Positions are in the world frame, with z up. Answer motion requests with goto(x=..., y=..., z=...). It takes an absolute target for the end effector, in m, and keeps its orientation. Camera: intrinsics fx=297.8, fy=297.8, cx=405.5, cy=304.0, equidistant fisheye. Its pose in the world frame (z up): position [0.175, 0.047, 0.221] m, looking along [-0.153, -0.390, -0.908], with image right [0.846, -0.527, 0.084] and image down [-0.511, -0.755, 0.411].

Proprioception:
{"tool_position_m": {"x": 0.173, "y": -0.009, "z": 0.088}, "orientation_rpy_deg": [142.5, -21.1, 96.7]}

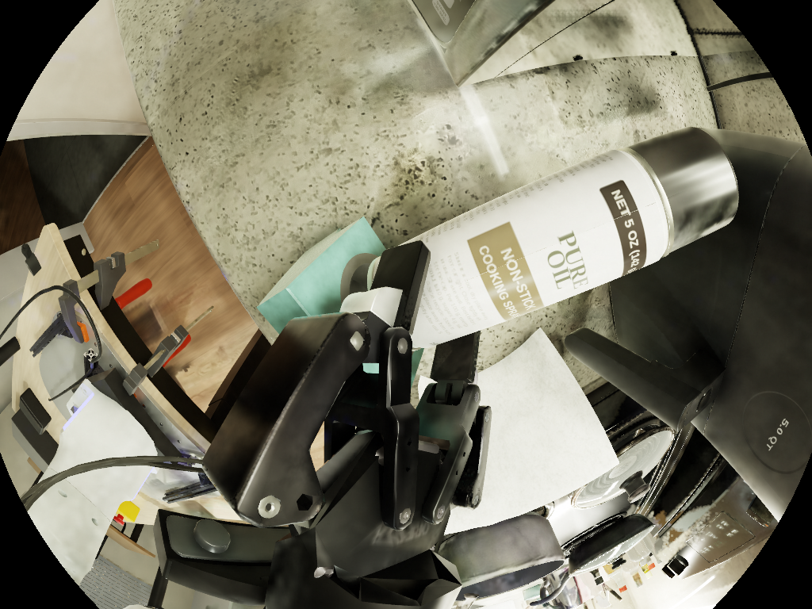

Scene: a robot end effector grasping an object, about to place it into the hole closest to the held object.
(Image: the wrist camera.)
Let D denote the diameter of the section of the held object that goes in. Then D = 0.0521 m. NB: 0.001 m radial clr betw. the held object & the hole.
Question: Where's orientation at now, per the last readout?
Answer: [142.5, -21.1, 96.7]

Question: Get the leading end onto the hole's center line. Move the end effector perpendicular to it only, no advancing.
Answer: goto(x=0.176, y=-0.012, z=0.082)
